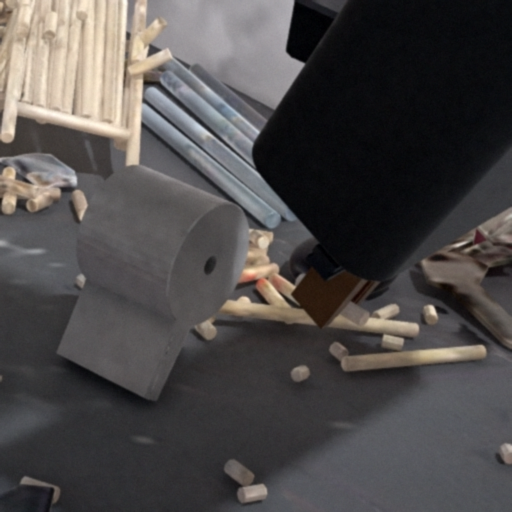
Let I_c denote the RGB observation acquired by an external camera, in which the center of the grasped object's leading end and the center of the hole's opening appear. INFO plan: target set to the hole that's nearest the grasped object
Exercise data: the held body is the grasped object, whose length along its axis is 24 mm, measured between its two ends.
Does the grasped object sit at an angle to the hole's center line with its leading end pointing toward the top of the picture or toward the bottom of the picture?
Up
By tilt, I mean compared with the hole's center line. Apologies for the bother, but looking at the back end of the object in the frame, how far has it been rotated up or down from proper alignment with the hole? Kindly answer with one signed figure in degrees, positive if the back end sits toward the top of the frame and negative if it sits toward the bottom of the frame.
-7°
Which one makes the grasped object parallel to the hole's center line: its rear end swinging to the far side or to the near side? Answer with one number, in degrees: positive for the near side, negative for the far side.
3
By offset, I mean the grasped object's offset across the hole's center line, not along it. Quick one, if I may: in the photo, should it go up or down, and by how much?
Down, 6.5 mm
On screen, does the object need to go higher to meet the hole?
No
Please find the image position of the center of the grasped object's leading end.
(299, 280)
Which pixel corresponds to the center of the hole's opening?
(210, 265)
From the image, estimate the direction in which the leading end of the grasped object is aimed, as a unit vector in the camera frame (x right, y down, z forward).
[-0.77, -0.46, 0.45]
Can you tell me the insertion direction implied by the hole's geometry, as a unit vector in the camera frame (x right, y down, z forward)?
[-0.80, -0.34, 0.49]
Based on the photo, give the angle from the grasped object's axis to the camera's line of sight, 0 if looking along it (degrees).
65
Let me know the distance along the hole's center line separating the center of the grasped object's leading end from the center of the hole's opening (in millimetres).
29.1
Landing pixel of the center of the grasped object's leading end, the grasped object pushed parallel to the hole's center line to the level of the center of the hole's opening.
(219, 245)
